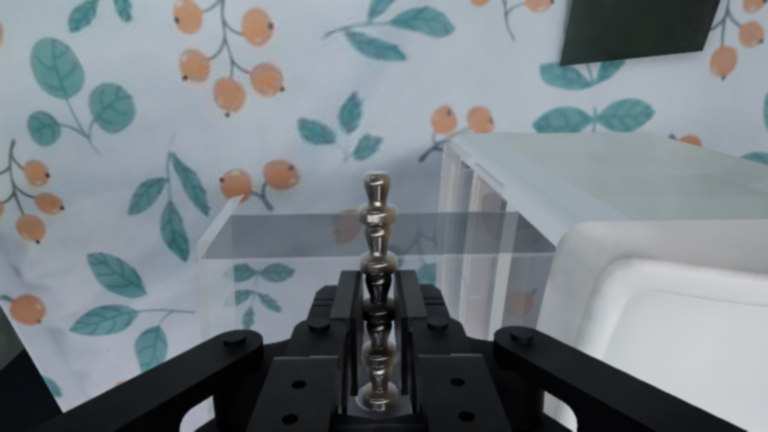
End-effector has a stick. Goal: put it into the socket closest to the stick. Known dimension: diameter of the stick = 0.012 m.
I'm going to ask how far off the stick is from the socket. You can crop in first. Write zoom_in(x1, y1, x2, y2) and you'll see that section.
zoom_in(270, 262, 440, 432)
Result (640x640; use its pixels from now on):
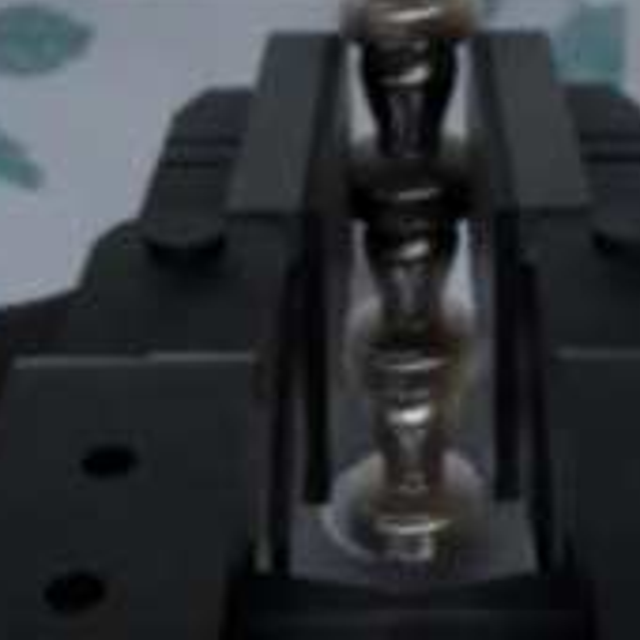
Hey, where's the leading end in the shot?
[414, 531]
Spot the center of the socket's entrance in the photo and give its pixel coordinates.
[397, 508]
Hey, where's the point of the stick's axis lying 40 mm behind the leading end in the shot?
[409, 116]
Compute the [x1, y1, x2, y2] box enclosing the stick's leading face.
[348, 491, 480, 573]
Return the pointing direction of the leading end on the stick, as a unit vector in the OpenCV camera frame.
[0.01, 0.97, 0.24]
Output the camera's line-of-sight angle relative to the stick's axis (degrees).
55 degrees
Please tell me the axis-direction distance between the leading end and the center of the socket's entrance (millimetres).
1.8 mm
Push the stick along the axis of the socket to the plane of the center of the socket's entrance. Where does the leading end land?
[414, 547]
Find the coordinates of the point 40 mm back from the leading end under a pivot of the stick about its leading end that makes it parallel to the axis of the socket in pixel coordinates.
[410, 134]
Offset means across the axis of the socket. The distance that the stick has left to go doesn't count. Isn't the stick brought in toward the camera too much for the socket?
Yes
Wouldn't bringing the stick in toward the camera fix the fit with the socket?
No
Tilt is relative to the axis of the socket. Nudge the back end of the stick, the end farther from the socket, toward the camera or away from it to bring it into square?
Toward the camera
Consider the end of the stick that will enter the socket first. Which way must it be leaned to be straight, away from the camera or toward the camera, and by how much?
Away from the camera, 5°
